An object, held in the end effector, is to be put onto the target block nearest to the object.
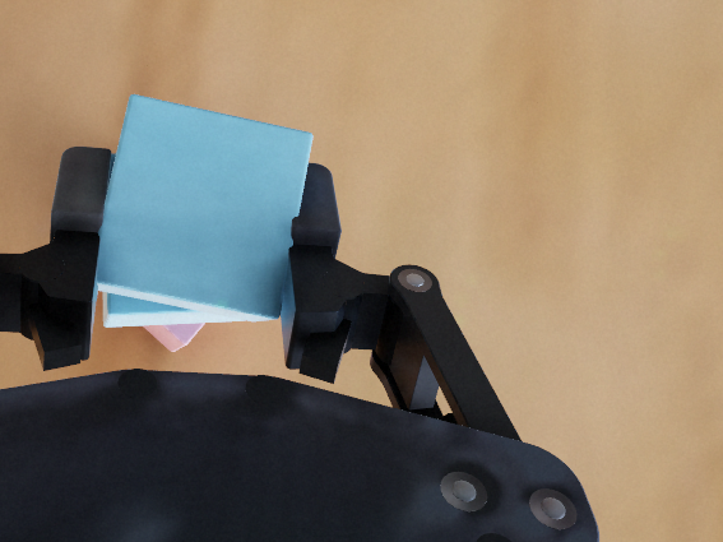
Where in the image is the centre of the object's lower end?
x=191, y=223
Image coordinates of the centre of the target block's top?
x=188, y=229
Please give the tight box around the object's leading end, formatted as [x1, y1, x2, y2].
[91, 127, 286, 322]
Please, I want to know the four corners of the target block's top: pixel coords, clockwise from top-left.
x=104, y=152, x=262, y=149, x=272, y=308, x=107, y=316
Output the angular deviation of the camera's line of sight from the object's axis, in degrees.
7°
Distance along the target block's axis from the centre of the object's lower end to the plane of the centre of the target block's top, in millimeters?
Hard to tell when looking along the axis: about 0 to 14 mm. A look from the side would help.
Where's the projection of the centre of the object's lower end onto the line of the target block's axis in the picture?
x=190, y=225
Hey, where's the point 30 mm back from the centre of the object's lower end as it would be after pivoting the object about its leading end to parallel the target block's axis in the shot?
x=212, y=192
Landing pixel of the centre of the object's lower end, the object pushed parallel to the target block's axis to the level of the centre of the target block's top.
x=188, y=227
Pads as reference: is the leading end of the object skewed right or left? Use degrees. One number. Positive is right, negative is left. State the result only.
0
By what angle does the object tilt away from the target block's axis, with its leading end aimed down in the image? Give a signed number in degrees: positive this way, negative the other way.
-4
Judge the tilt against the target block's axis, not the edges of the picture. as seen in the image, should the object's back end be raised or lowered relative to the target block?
it should be raised.
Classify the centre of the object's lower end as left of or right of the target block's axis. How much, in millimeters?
right, 0.1 mm
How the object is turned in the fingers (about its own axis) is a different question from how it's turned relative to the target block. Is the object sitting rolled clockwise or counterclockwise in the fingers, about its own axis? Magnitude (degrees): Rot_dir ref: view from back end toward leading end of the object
clockwise, 8°
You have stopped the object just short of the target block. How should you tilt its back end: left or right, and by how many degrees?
Right, 2°
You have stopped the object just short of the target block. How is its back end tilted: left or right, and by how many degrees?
Left, 2°
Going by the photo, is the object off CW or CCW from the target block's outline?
It's off 14° CW.
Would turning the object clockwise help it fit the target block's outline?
No.
